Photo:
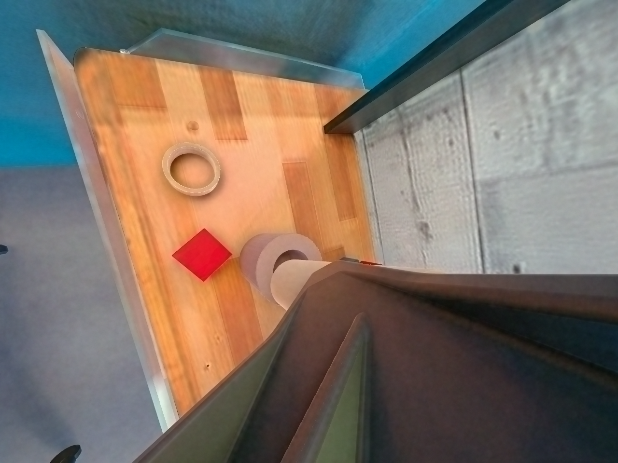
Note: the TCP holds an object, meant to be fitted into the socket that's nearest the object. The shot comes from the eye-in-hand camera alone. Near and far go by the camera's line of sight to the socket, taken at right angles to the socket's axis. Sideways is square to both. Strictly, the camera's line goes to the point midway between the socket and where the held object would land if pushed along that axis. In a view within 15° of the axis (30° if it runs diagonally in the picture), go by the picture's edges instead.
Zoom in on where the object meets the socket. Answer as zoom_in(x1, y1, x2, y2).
zoom_in(210, 200, 330, 320)
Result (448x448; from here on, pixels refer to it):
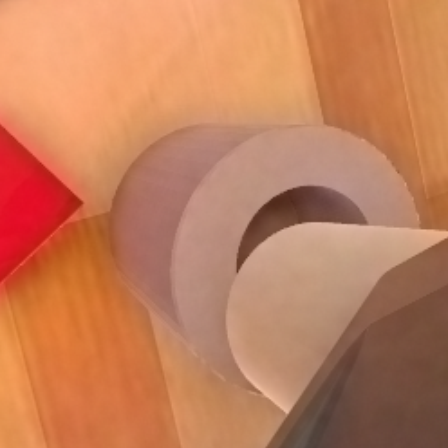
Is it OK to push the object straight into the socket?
Not yet. Swing the object's back end 3° toward the bottom of the picture and 7° away from the viewer, pivoting on its leading end. Move the object 7.7 mm toward the top of the picture and 6.8 mm away from the viewer. Then slide it straight in.
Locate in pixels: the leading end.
(312, 311)
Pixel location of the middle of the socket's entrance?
(308, 260)
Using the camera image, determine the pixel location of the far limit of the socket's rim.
(367, 288)
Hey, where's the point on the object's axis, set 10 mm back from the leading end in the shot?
(334, 320)
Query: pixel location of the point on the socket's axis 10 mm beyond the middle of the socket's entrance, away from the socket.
(331, 269)
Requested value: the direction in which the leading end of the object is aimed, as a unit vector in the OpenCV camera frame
[-0.41, 0.10, 0.91]
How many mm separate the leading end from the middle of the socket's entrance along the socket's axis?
22.6 mm
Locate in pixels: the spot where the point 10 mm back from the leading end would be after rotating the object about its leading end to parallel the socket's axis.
(339, 326)
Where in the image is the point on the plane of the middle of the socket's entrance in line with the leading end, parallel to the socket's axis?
(262, 284)
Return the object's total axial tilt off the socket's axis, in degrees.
7°
